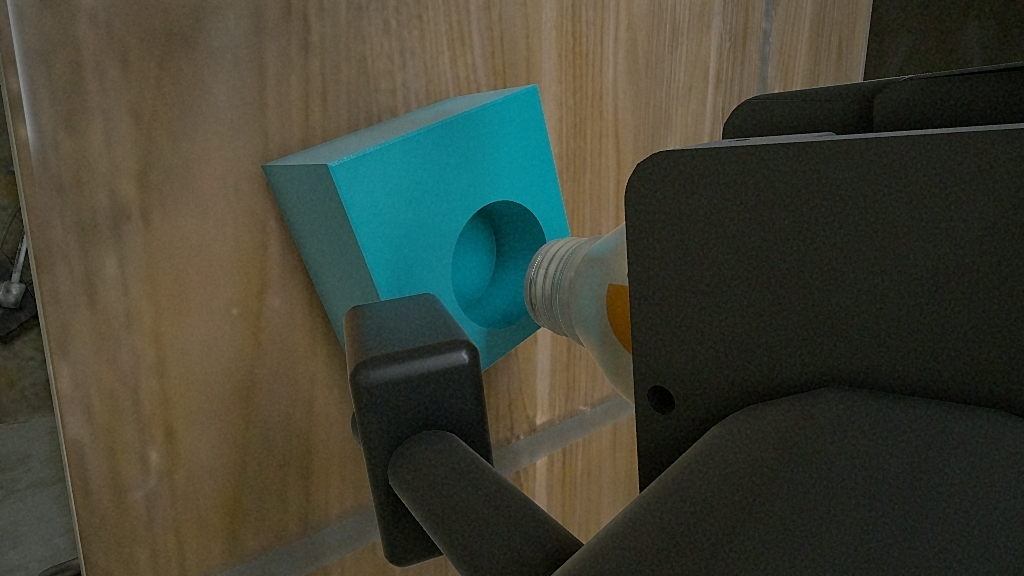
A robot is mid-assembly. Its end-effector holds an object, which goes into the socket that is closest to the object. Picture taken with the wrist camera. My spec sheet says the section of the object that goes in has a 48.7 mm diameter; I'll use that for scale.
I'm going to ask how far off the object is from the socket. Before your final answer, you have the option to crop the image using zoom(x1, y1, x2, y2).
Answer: zoom(440, 160, 690, 410)
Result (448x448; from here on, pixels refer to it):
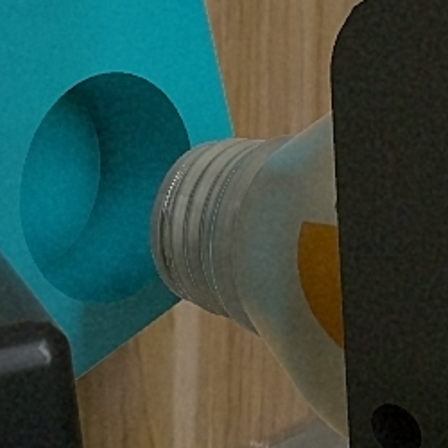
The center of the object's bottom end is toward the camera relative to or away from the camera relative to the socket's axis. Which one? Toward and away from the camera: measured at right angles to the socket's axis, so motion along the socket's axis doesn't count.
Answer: away
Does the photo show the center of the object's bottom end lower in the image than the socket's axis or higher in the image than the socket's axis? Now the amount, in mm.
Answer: lower, 3 mm
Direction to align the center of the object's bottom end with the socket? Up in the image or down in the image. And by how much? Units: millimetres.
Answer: up, 3 mm
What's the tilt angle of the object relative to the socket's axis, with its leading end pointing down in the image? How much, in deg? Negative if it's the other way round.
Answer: 0.3
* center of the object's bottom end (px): (208, 222)
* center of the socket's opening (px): (113, 189)
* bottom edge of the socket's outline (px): (92, 303)
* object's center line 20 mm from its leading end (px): (284, 236)
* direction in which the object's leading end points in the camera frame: [-0.65, -0.14, 0.74]
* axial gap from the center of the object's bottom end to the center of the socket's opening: 26 mm
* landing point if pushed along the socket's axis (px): (122, 205)
